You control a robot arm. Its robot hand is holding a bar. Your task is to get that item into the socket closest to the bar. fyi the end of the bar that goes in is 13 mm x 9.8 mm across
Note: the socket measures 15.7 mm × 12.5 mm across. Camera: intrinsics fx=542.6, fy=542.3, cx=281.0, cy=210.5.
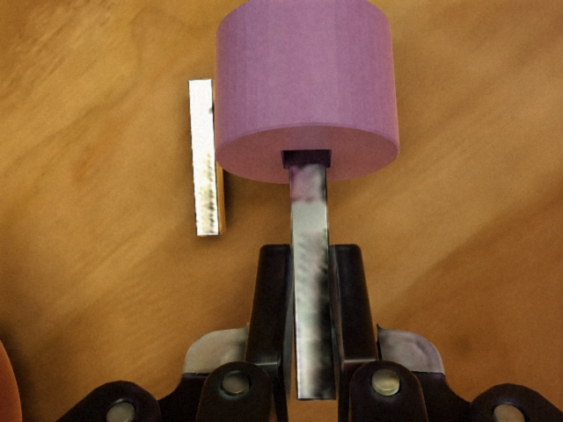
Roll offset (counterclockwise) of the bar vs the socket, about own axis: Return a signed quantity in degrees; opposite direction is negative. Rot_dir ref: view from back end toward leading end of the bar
1
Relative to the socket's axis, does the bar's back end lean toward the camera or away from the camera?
Toward
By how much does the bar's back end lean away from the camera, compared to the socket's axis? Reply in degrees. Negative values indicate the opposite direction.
-2
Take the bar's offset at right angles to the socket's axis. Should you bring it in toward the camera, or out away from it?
In toward the camera
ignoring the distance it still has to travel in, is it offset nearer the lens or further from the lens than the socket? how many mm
further from the lens, 5.9 mm
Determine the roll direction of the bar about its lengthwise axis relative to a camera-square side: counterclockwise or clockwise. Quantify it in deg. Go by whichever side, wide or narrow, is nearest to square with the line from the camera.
Counterclockwise, 1°
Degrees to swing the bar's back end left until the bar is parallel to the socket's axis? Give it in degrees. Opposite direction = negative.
-1
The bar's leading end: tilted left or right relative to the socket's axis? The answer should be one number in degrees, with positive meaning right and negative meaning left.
1
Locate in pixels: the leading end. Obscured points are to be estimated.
(308, 171)
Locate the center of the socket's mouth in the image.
(306, 159)
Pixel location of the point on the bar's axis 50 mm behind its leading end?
(311, 368)
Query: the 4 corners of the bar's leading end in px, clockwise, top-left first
(288, 163), (326, 162), (325, 178), (291, 179)
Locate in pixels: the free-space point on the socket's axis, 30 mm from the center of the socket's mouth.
(310, 277)
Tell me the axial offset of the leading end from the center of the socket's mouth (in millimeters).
1.3 mm
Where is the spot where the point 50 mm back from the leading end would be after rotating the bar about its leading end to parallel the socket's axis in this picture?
(314, 367)
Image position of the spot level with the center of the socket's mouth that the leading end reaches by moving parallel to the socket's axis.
(307, 166)
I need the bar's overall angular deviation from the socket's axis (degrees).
2°
